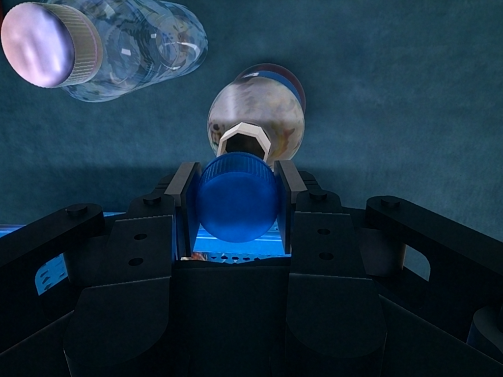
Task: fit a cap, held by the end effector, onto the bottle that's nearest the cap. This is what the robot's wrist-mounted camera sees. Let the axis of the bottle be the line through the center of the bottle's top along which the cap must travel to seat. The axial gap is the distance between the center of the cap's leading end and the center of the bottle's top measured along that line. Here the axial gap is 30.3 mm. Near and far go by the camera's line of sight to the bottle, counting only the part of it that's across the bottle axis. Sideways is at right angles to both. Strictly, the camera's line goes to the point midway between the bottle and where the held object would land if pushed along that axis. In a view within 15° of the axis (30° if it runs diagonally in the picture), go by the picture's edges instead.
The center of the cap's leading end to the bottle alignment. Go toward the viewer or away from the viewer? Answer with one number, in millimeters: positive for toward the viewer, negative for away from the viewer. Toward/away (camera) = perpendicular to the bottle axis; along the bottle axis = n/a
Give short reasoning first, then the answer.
Leading end at (238, 187), bottle at (242, 155)
Gap along the axis ≈ 30.3 mm
Pushed straight on, it lands at (248, 162)
Its miss has a component of 4.2 px away from the viewer
Scale that way ≈ 1.98 px/mm
Offset = 4.2 / 1.98 = 2.1 mm
=> +2.1
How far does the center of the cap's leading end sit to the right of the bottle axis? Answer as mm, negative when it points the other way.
+4.0
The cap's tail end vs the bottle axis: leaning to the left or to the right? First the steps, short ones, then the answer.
Leading end at (238, 187)
10 mm back along its center line: (237, 199)
If it were straight, that would be at (233, 198)
The difference has a component of 3.9 px to the right
At about 2.69 px/mm, that's 3.9 / 2.69 = 1.4 mm
Its tail end leans asin(1.4 / 10) = 8° that way, so its leading end points to the left
=> right
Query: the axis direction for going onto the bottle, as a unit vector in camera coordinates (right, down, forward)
[0.12, -0.40, 0.91]
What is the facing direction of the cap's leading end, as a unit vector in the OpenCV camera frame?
[-0.02, -0.43, 0.90]
